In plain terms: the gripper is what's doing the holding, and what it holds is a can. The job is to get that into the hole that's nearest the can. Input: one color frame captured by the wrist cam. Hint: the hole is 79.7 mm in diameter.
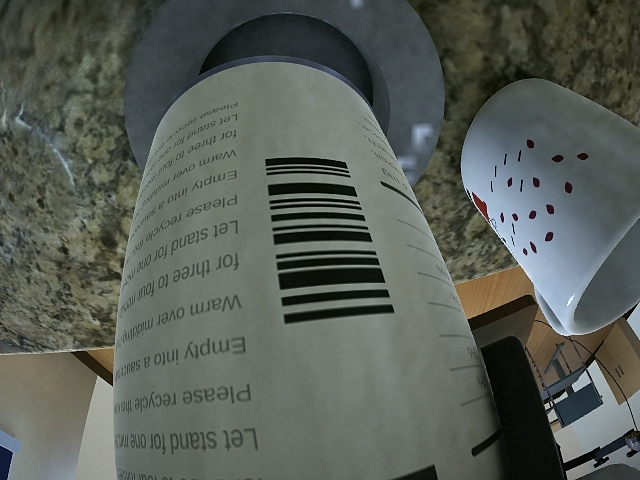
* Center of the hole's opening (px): (284, 120)
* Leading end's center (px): (267, 163)
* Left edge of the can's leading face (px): (154, 173)
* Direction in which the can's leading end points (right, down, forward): [-0.18, -0.81, 0.56]
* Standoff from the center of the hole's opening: 20.7 mm
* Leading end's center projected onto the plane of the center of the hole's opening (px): (269, 140)

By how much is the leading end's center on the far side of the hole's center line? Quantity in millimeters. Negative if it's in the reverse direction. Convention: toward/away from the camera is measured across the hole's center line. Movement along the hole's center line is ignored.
+8.1

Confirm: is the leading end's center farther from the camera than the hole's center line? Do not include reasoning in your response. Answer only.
Yes

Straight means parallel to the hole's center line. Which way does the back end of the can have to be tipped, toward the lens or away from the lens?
Toward the lens

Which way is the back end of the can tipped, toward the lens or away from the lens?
Away from the lens

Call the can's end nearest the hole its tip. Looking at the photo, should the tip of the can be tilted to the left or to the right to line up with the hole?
To the right.
